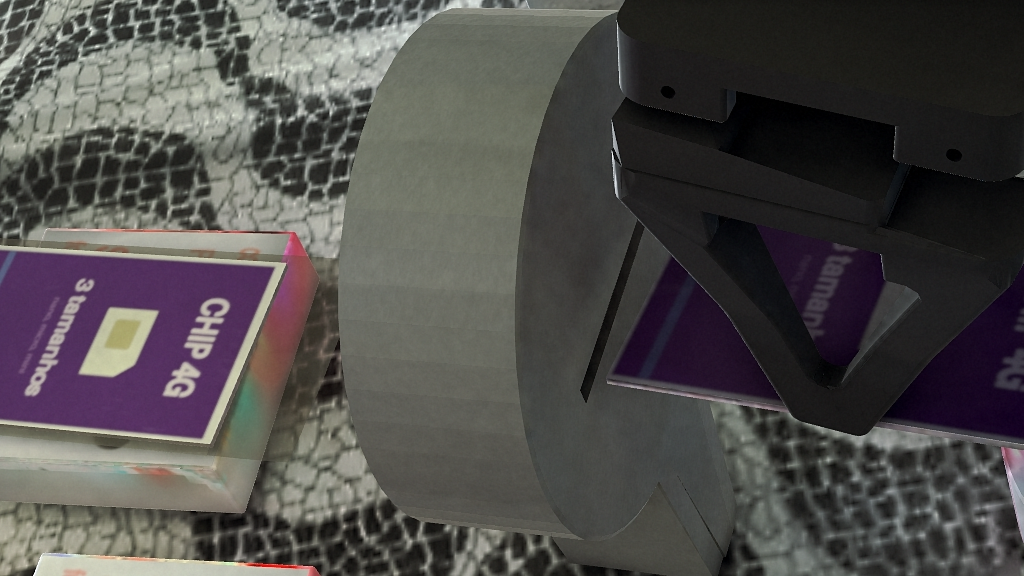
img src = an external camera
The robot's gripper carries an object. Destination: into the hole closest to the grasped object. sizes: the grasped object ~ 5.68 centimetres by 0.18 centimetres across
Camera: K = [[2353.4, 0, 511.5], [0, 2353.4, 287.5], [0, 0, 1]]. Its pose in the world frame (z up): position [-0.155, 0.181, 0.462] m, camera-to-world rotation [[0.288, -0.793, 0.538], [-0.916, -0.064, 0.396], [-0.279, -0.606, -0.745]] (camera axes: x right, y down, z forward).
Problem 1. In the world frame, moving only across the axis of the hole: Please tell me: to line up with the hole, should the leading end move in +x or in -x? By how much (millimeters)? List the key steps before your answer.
Move down in the image ≈ -0.6 mm, along [-0.81, 0.00, -0.59]
Move away from the camera ≈ 2.1 mm, along [0.59, 0.00, -0.81]
x: -0.6 × -0.81 + 2.1 × 0.59 = 1.7 mm
So: 1.7 mm +x

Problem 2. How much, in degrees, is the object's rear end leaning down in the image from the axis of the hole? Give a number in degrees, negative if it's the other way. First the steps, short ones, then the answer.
Leading end at [656, 282]
50 mm back along its center line: [899, 316]
If it were straight, that would be at [901, 298]
The difference has a component of 17.7 px down in the image
At about 5.21 px/mm, that's 17.7 / 5.21 = 3.4 mm
Its rear end leans asin(3.4 / 50) = 4° that way, so its leading end points up in the image
So: 4

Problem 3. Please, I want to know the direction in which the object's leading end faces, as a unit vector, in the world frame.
[0.06, 1.00, 0.03]

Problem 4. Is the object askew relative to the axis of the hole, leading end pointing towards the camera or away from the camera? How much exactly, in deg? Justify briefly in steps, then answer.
If it were straight, the object would be seen about 70° from end-on
It's seen about 70° from end-on
Its rear end leans 70 - 70 = 0°
So: 0 degrees

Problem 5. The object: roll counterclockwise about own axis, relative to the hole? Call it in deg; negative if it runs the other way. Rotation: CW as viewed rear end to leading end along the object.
-10

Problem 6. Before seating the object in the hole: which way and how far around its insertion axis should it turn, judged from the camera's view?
counterclockwise 10°

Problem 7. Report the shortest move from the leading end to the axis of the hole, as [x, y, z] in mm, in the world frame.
[1.7, 0.0, -1.4]

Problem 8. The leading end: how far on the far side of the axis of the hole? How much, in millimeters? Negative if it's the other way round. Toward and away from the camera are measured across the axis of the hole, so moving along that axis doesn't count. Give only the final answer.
-2.1

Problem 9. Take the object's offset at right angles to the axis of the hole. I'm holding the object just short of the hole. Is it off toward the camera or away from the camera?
It's off toward the camera.

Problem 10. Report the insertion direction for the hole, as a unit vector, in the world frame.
[0.00, 1.00, 0.00]
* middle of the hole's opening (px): [623, 277]
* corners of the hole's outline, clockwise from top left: [658, 157], [663, 171], [586, 403], [580, 389]
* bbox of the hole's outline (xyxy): [580, 157, 663, 403]
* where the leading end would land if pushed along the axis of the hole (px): [619, 279]
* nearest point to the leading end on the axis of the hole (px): [660, 279]
